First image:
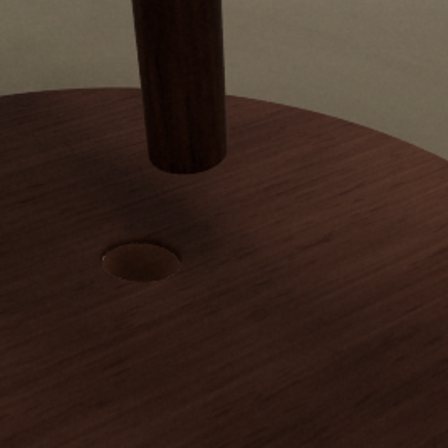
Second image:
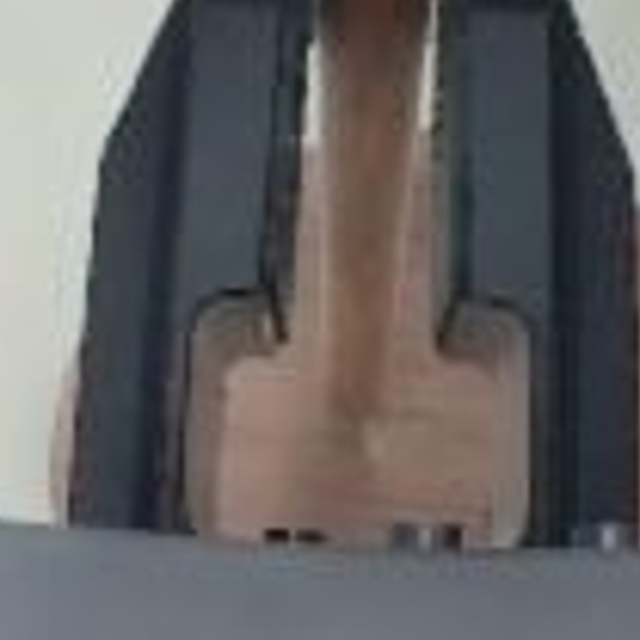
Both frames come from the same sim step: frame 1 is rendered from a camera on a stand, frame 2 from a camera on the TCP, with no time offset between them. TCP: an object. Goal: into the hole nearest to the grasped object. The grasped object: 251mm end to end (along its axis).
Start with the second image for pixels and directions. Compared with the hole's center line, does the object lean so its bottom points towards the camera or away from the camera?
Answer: Away
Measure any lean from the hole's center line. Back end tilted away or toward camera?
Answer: toward
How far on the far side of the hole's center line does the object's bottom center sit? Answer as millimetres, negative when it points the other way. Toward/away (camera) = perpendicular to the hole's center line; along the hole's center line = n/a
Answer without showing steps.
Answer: 5
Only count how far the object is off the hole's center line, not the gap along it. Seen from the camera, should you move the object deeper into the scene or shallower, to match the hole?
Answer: Shallower
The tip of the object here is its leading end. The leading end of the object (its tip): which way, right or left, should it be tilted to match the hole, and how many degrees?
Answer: Right, 7°
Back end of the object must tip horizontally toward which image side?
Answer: Left
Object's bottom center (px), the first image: [188, 155]
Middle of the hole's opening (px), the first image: [141, 258]
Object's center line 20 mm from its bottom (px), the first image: [178, 26]
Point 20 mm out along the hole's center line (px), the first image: [146, 143]
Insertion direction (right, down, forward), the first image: [-0.02, 0.78, 0.62]
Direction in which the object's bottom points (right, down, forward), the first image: [0.12, 0.73, 0.67]
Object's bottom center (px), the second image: [355, 393]
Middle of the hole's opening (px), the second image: [396, 436]
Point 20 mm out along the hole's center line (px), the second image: [385, 403]
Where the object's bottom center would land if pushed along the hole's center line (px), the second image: [366, 422]
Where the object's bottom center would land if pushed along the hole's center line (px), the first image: [181, 252]
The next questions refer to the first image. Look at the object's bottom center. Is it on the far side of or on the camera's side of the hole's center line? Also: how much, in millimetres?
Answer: Far side, 3 mm
